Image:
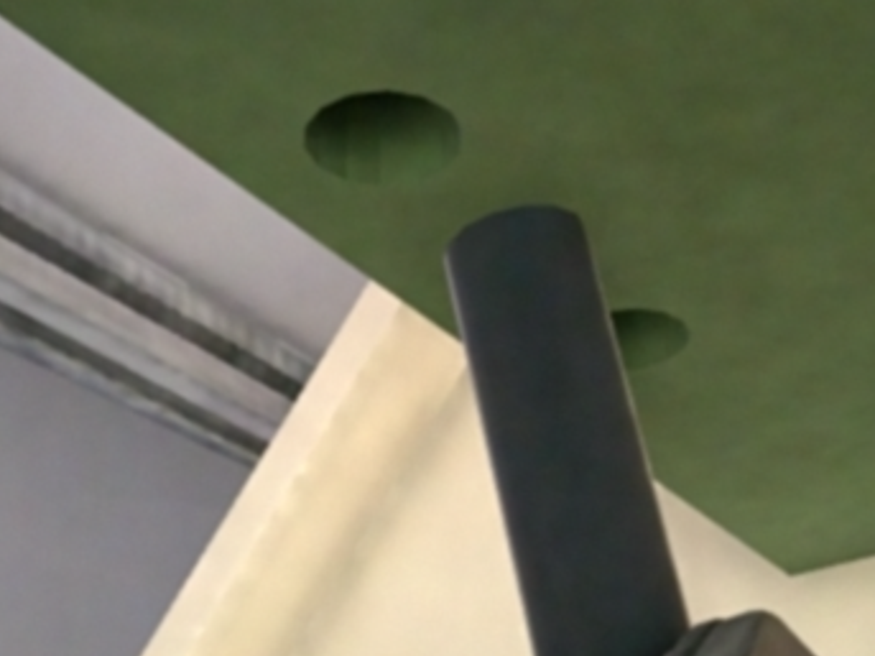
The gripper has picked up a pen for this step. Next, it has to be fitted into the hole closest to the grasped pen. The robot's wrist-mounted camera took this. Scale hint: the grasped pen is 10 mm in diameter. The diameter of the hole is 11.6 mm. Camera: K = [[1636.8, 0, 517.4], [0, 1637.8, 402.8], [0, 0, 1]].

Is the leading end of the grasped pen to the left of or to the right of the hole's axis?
right
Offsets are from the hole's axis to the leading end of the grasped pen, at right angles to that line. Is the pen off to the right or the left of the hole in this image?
The right
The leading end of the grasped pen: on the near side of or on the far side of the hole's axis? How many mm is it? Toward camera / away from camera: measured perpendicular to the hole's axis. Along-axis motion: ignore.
near side, 2 mm
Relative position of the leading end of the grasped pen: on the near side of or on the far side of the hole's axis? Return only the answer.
near side
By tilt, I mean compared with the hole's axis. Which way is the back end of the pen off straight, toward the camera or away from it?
Away from the camera, by 2°.
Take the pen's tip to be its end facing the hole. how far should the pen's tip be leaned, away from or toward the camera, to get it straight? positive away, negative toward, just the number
+2°
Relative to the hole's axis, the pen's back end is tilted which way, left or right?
right
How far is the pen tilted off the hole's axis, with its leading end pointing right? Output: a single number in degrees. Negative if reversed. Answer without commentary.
-9
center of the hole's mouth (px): (383, 140)
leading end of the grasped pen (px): (514, 244)
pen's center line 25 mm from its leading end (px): (598, 586)
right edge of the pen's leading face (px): (585, 231)
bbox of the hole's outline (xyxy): [304, 91, 463, 184]
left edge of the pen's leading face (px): (443, 257)
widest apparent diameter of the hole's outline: 159 px
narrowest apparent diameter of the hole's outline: 93 px
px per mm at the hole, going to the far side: 8.2
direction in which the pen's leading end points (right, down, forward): [-0.21, -0.89, 0.40]
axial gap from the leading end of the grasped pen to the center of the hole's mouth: 11 mm
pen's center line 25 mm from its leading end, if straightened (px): (536, 588)
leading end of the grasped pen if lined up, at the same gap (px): (386, 264)
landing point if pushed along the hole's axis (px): (507, 118)
